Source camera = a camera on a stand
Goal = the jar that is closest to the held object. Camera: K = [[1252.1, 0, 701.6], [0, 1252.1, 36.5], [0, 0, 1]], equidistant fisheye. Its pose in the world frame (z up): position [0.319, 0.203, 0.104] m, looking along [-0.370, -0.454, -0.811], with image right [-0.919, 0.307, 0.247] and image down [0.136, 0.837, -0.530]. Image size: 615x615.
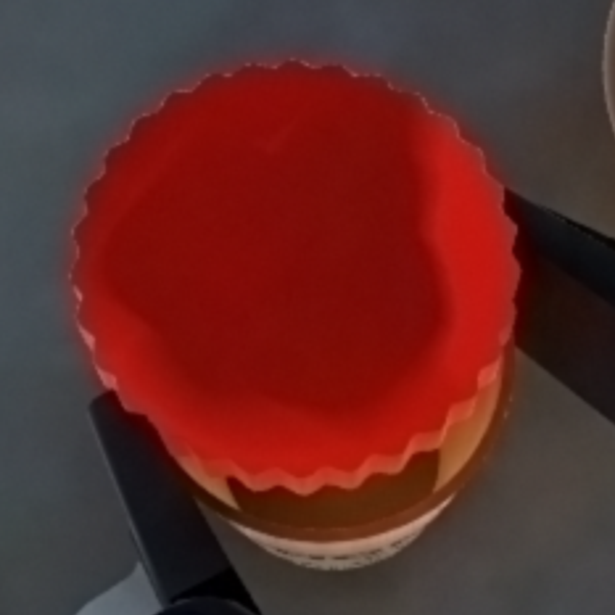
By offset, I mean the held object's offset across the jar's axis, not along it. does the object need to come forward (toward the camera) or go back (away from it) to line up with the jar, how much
forward, 7.4 mm

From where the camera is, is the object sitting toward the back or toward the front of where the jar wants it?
back

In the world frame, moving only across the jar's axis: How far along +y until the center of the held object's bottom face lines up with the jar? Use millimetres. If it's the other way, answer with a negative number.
7.5

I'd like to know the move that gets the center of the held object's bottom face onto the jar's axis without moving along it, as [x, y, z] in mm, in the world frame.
[-1.2, 7.5, 0.0]

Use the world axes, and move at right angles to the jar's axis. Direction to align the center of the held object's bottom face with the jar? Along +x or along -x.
-x

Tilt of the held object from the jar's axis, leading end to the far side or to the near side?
Near side

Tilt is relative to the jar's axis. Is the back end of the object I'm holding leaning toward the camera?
No.

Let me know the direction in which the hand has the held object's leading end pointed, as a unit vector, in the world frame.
[0.01, 0.03, -1.00]
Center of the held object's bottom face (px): [296, 280]
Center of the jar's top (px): [319, 345]
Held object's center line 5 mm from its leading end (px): [294, 262]
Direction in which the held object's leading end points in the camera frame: [-0.25, 0.56, 0.79]
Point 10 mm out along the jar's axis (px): [316, 316]
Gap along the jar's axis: 2.1 mm
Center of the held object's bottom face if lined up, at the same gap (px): [318, 339]
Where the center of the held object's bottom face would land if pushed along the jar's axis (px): [296, 286]
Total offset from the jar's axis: 7.6 mm
